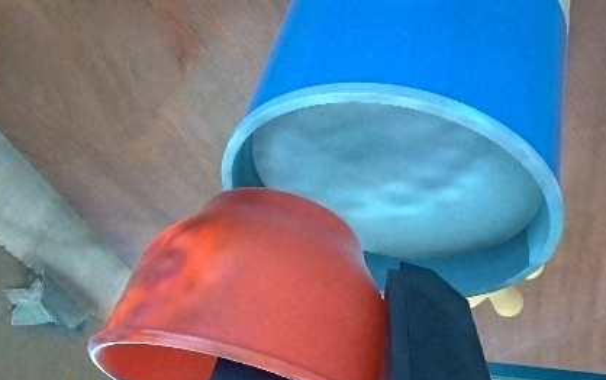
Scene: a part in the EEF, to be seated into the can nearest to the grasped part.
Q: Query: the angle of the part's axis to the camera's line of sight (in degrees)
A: 62

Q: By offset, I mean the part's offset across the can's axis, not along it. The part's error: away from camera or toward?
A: Toward the camera.

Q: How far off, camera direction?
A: 2.2 mm too close to the camera.

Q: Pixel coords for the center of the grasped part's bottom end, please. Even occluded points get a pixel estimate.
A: [284, 227]

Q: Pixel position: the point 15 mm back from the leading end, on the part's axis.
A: [261, 302]

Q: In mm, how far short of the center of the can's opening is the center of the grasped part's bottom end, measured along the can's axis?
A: 9.1 mm

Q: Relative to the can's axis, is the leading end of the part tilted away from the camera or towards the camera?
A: Towards

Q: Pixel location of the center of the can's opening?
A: [382, 217]

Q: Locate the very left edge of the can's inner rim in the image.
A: [230, 176]

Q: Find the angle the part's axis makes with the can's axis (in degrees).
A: 3
